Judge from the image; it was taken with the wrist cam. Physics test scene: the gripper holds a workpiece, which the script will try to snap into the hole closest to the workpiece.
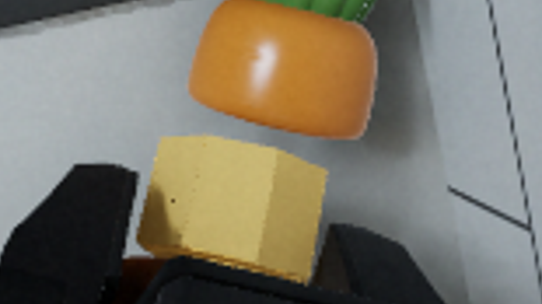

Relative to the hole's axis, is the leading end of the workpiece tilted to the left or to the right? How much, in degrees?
left, 2°
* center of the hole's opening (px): (273, 118)
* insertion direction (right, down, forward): [0.23, -0.97, 0.06]
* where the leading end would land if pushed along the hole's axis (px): (252, 126)
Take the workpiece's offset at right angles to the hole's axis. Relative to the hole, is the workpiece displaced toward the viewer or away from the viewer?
Toward the viewer
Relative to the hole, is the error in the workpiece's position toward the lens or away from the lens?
Toward the lens
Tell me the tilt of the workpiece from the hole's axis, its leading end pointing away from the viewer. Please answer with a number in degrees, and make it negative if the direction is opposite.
21
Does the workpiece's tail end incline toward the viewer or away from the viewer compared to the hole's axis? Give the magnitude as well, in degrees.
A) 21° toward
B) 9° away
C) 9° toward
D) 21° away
A
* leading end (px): (244, 161)
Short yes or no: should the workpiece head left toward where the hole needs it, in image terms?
No
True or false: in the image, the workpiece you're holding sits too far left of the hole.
True
